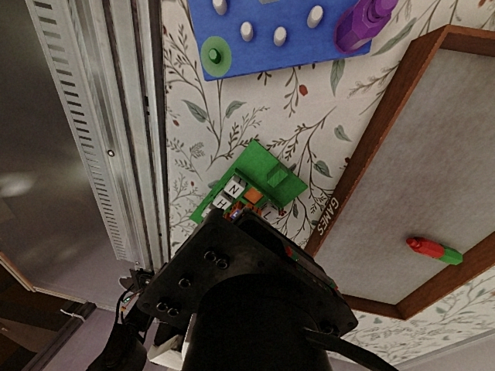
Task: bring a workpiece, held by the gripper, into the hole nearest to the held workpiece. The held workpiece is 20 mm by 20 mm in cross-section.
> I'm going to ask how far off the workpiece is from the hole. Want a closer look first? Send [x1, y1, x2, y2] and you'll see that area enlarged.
[220, 160, 320, 260]
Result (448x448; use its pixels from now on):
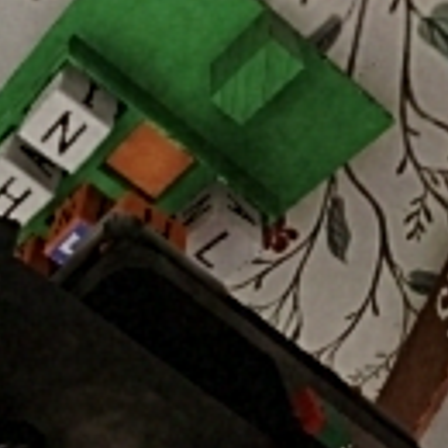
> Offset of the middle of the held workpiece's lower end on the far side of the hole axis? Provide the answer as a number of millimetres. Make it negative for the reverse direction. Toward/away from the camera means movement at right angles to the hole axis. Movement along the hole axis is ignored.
0.2
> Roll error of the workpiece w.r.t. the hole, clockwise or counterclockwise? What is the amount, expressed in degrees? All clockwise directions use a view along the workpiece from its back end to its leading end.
Counterclockwise, 5 degrees
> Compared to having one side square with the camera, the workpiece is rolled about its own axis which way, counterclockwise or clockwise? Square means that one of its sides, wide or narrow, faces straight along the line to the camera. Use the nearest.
Clockwise
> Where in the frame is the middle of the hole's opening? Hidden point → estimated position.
[148, 166]
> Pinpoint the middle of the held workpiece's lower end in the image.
[138, 230]
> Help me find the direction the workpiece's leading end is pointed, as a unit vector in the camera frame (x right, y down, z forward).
[0.15, -0.49, 0.86]
